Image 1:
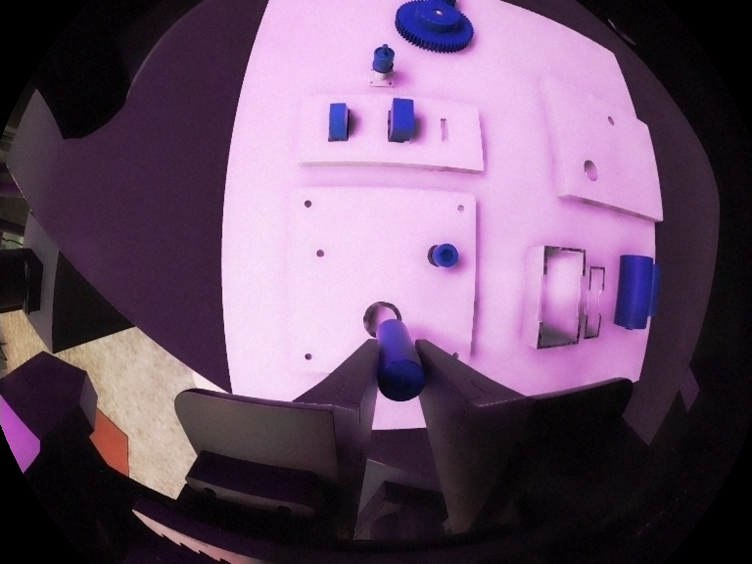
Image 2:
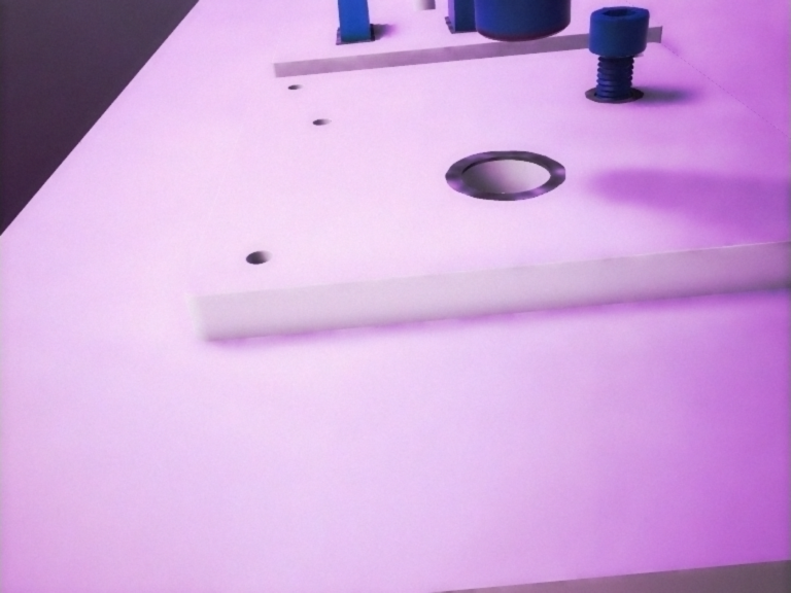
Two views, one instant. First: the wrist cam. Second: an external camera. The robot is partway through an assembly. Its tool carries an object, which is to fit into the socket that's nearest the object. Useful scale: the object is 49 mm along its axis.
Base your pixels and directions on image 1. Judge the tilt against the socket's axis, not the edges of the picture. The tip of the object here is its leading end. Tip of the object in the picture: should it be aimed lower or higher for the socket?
lower

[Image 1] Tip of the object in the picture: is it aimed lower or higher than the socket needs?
higher

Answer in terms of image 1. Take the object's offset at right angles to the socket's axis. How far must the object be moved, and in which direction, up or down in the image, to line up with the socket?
0.8 mm up

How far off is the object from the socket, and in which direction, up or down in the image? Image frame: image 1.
0.8 mm down

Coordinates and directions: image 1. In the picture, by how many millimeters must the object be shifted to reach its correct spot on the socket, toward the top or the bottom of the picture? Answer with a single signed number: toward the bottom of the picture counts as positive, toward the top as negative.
-0.8 mm

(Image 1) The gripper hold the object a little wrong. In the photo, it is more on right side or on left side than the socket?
Right side

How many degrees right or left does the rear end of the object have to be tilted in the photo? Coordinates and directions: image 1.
2.5° right.

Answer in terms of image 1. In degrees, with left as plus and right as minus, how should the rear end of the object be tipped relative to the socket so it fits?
-2.5°

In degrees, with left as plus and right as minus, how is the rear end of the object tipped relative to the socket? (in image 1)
+2.5°
